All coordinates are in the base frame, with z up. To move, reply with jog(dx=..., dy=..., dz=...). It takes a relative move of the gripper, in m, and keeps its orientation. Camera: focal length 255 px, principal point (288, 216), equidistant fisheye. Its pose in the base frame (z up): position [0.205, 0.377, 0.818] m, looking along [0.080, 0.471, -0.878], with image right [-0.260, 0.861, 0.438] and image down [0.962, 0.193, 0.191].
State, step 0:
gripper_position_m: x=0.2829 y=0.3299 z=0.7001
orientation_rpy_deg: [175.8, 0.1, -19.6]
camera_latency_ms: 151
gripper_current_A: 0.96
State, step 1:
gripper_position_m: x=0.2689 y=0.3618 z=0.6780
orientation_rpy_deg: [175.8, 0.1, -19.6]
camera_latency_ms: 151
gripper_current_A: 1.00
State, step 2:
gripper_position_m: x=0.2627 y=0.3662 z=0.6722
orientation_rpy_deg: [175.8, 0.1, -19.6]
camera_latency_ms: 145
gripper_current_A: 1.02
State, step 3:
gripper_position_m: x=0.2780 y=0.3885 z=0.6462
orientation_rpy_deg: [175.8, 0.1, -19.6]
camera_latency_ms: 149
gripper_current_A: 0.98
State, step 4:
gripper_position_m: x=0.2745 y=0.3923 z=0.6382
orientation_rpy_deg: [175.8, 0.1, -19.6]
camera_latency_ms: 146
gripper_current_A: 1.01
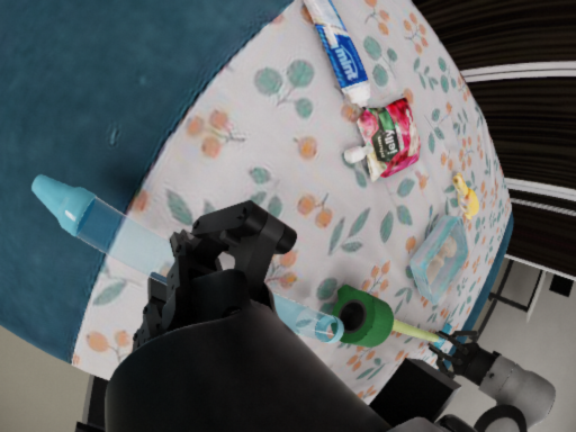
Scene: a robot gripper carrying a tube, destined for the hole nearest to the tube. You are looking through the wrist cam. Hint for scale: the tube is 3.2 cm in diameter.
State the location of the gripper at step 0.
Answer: x=0.2829 y=0.3299 z=0.7001
